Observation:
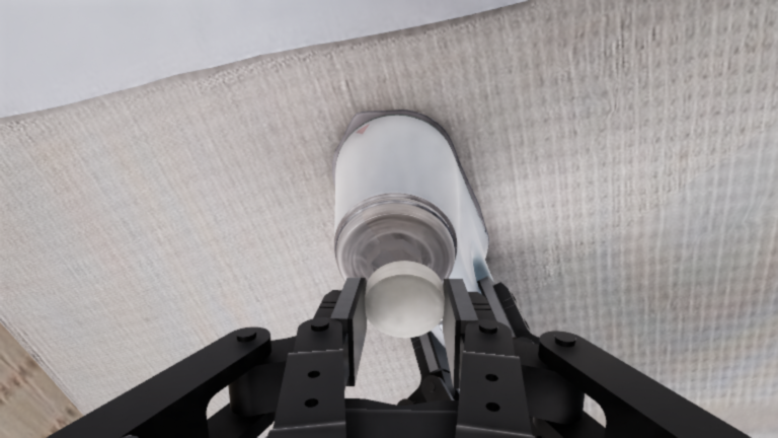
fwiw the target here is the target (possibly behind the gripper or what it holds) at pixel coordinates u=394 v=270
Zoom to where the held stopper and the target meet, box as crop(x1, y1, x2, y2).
crop(310, 190, 470, 350)
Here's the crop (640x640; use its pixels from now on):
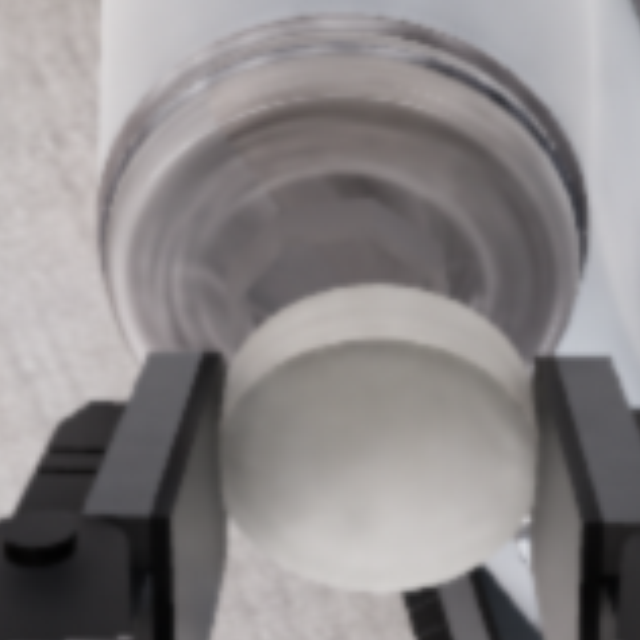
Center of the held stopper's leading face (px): (377, 415)
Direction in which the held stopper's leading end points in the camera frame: [0.03, -0.48, 0.88]
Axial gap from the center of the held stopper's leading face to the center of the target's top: 18.4 mm
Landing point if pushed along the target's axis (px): (377, 304)
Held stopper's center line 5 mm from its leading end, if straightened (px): (378, 450)
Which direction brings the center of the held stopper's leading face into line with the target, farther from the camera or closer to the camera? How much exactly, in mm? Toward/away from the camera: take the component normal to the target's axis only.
Farther, 2.4 mm
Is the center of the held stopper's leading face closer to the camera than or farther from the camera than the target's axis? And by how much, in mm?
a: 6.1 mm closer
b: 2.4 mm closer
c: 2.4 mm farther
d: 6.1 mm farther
b
